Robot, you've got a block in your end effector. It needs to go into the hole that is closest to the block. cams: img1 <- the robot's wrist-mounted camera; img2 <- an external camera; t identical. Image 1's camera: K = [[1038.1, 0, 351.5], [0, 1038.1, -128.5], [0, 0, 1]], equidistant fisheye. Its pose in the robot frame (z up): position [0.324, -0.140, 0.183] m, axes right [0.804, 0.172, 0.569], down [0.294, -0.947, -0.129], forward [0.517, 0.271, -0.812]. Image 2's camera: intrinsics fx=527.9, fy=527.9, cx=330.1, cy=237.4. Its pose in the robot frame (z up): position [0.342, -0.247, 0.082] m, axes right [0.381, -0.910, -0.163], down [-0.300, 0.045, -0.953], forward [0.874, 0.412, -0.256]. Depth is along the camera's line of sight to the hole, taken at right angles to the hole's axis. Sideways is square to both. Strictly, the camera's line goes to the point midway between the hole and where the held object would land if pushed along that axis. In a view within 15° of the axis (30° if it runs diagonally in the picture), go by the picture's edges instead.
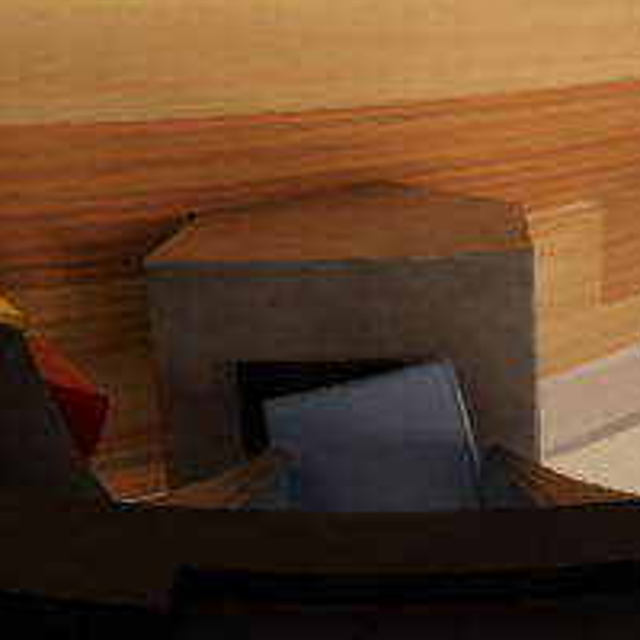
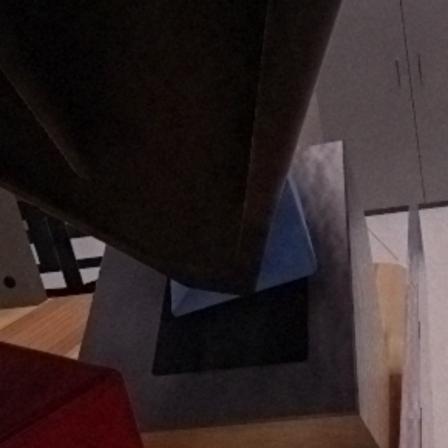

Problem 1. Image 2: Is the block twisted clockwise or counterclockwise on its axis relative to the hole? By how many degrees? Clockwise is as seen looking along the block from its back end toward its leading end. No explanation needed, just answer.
Counterclockwise, 12 degrees

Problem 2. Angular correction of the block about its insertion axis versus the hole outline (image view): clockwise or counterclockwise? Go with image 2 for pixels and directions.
clockwise

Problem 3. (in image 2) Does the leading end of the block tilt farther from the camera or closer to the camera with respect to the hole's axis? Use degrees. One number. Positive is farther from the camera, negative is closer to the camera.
-2

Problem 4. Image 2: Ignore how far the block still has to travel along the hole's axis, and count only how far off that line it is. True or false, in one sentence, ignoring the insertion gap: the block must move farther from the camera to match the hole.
False, it must not move farther from the camera.

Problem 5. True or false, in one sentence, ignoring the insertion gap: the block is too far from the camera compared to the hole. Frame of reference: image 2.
True, it is too far from the camera.

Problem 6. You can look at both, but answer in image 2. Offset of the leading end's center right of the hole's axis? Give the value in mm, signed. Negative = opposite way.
7.0

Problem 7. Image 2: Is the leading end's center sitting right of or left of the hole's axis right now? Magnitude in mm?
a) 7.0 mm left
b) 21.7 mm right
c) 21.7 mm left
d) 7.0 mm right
d

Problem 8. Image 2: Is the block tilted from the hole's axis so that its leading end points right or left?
Left
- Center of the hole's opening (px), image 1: [311, 444]
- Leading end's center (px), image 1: [380, 456]
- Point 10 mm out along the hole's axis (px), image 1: [301, 470]
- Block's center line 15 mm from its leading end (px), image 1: [377, 500]
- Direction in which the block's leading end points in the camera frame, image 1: [0.05, 0.11, 0.99]
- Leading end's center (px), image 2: [237, 236]
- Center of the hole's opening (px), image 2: [233, 293]
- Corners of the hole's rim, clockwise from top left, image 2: [173, 238], [307, 218], [308, 360], [150, 376]
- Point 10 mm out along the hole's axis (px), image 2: [214, 268]
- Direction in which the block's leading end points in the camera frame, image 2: [0.19, 0.58, 0.79]
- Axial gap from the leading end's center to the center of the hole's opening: 3.0 mm
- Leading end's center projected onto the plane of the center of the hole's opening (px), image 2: [242, 243]
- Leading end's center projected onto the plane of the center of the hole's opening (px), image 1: [381, 448]
